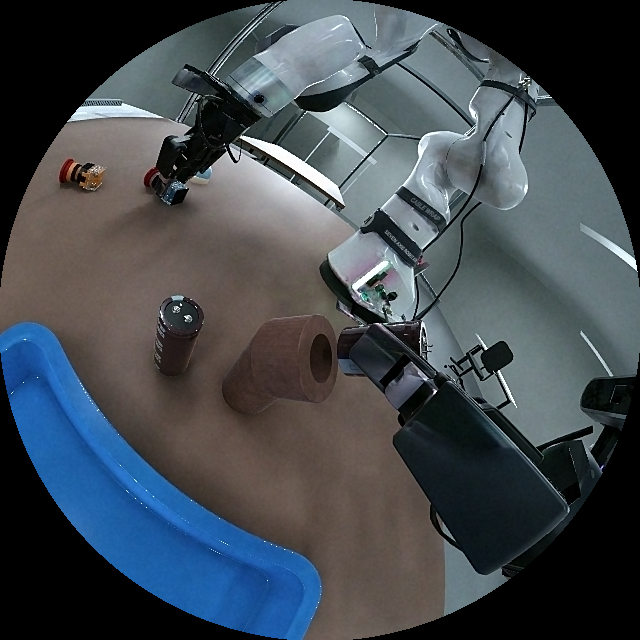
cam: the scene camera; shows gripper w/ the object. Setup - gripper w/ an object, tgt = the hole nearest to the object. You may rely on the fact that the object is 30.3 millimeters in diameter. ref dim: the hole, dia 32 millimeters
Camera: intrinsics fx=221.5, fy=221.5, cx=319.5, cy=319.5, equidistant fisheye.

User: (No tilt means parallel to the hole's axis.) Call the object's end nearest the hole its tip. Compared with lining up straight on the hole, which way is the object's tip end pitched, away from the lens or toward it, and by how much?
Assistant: Away from the lens, 8.6°
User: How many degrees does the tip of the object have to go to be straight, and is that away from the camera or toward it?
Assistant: 8.6°, toward the camera
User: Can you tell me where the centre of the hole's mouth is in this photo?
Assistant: (322,358)
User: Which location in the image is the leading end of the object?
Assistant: (348,351)
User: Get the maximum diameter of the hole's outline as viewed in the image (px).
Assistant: 50 px
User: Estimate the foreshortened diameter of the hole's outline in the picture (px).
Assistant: 22 px
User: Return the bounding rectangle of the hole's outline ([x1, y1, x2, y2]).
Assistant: [309, 333, 332, 383]
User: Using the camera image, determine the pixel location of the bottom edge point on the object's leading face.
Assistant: (348,376)
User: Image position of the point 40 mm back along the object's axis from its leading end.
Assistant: (414,349)
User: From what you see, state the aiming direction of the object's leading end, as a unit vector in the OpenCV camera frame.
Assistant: [-0.82, 0.09, 0.57]
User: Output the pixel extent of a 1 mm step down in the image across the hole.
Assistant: 1.6
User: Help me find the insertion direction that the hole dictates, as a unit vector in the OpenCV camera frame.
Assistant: [-0.89, 0.08, 0.44]
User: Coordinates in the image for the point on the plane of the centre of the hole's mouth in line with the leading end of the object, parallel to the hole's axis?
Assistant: (321,351)
